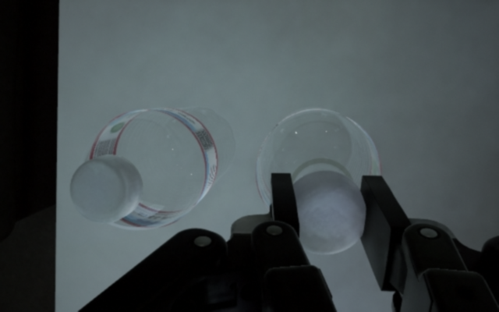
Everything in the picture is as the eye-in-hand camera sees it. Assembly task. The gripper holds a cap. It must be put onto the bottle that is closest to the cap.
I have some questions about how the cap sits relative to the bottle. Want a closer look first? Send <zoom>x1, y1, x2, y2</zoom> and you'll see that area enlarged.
<zoom>250, 150, 370, 270</zoom>
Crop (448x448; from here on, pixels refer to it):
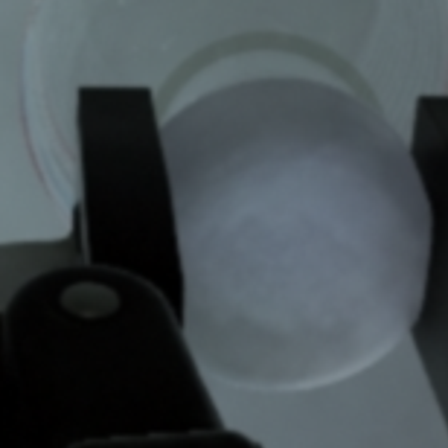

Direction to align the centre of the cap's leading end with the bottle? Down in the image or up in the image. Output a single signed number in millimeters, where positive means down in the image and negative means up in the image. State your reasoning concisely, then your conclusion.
Leading end at (271, 208), bottle at (269, 174)
Gap along the axis ≈ 16.6 mm
Pushed straight on, it lands at (264, 171)
Its miss has a component of 2.7 px up in the image
Scale that way ≈ 9.26 px/mm
Offset = 2.7 / 9.26 = 0.3 mm
Answer: 0.3

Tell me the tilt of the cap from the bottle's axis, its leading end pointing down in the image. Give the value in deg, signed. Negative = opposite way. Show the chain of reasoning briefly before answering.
Leading end at (271, 208)
10 mm back along its center line: (285, 262)
If it were straight, that would be at (276, 233)
The difference has a component of 29.3 px down in the image
At about 10.71 px/mm, that's 29.3 / 10.71 = 2.7 mm
Its back end leans asin(2.7 / 10) = 16° that way, so its leading end points up in the image
Answer: -16

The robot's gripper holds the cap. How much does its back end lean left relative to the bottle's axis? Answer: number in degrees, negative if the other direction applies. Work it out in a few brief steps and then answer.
Leading end at (271, 208)
10 mm back along its center line: (285, 262)
If it were straight, that would be at (276, 233)
The difference has a component of 10.4 px right
At about 11.11 px/mm, that's 10.4 / 11.11 = 0.9 mm
Its back end leans asin(0.9 / 10) = 5° that way, so its leading end points left
Answer: -5

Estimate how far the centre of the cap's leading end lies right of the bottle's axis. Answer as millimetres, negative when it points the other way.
-0.5

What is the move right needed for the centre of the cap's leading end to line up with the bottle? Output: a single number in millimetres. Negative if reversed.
0.5

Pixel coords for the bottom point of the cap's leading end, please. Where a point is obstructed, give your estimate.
(262, 333)

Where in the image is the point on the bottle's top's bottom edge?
(267, 278)

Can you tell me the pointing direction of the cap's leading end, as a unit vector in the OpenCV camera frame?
[0.01, -0.39, 0.92]

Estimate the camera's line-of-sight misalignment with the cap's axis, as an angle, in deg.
30 degrees

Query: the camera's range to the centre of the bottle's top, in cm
18.8 cm

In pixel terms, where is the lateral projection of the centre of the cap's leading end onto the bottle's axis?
(276, 211)
